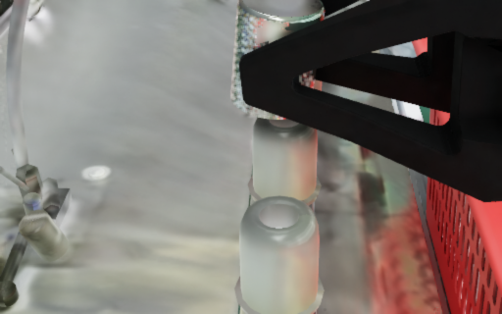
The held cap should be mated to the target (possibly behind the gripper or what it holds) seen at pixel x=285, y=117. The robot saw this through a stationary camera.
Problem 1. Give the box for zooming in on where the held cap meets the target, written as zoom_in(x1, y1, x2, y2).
zoom_in(170, 0, 380, 210)
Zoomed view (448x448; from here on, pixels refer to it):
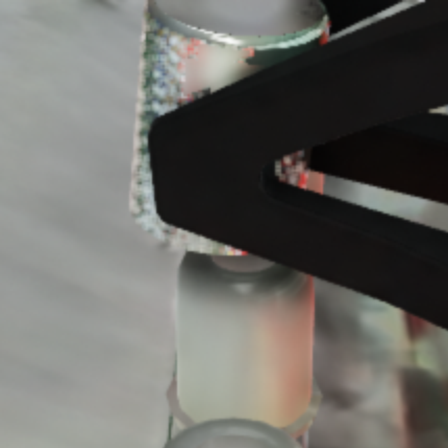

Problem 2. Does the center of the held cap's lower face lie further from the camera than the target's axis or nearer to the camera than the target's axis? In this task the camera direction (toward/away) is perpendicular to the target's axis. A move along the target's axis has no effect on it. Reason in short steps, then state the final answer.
Bottom at (215, 210), target at (245, 250)
Gap along the axis ≈ 5.2 mm
Pushed straight on, it lands at (215, 241)
Its miss has a component of 8.9 px further from the camera
Scale that way ≈ 3.31 px/mm
Offset = 8.9 / 3.31 = 2.7 mm
Final answer: Further

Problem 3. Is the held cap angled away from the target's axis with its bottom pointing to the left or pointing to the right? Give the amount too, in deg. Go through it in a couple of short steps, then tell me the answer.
Bottom at (215, 210)
30 mm back along its center line: (236, 17)
If it were straight, that would be at (218, 15)
The difference has a component of 18.3 px to the right
At about 7.3 px/mm, that's 18.3 / 7.3 = 2.5 mm
Its upper end leans asin(2.5 / 30) = 5° that way, so its bottom points to the left
Final answer: 5° left
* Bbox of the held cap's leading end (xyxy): [129, 169, 301, 255]
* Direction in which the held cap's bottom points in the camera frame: [-0.08, 0.83, 0.56]
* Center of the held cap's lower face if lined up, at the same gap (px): (246, 219)
